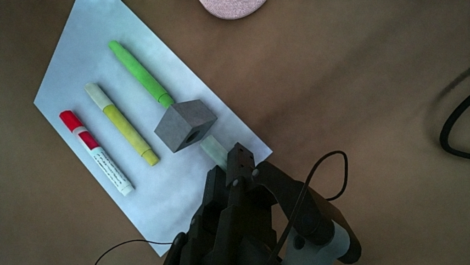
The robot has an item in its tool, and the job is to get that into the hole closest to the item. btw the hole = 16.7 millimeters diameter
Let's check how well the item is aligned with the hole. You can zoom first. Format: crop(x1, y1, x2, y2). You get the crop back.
crop(170, 90, 270, 190)
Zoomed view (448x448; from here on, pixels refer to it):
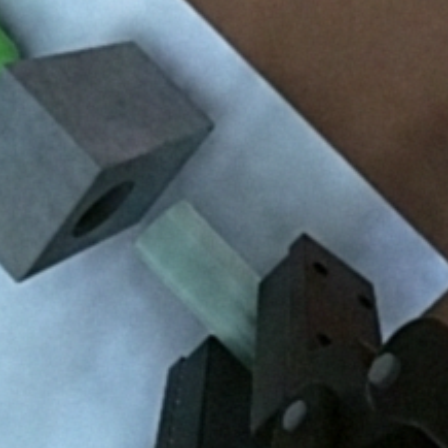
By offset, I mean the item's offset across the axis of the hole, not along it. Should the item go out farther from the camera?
No
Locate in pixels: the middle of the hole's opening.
[103, 209]
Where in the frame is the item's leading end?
[159, 224]
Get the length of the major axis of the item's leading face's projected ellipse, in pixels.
71 px
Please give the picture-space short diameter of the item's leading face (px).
12 px
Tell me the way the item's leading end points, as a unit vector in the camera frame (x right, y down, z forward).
[-0.70, -0.71, 0.09]
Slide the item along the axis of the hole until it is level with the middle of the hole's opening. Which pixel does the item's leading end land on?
[133, 196]
